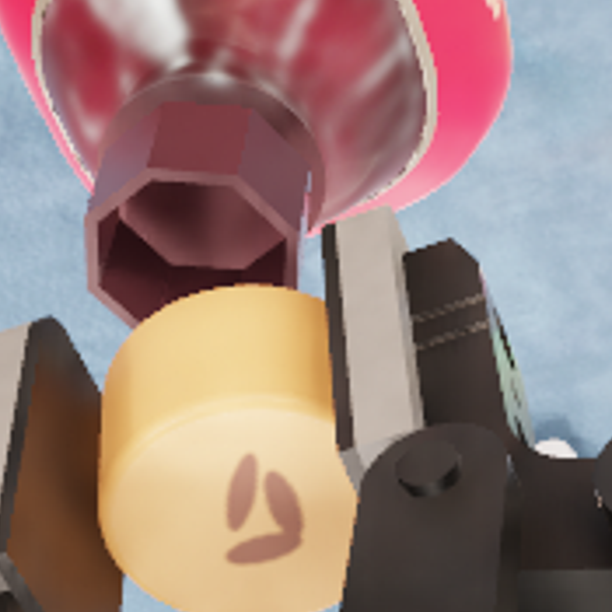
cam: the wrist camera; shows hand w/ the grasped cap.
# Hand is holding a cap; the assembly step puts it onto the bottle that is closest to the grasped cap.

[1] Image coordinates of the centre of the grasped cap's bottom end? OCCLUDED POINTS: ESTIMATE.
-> [250, 403]

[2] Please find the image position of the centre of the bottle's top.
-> [191, 262]

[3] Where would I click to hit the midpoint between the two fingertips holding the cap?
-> [221, 378]

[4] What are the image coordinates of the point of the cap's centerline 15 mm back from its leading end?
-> [253, 501]

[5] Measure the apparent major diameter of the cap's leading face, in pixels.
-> 295 px

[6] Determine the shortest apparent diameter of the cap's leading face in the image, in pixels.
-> 228 px

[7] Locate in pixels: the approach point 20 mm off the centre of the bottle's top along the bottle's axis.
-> [165, 375]

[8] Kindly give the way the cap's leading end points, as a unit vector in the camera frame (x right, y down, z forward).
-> [-0.02, -0.63, 0.77]

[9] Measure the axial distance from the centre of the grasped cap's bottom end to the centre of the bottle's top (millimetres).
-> 17.7 mm

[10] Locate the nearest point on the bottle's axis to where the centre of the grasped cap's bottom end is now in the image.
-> [168, 361]

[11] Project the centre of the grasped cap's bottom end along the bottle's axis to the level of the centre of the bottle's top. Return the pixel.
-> [267, 302]

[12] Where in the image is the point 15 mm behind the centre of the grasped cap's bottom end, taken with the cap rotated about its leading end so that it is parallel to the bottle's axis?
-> [233, 499]

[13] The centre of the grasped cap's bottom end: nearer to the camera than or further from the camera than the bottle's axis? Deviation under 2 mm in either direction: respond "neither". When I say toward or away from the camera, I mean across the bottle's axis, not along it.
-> further

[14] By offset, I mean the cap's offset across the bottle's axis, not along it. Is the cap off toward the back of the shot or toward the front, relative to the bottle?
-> Toward the back

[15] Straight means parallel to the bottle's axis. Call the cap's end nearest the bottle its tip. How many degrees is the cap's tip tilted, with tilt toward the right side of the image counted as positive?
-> -7.4°
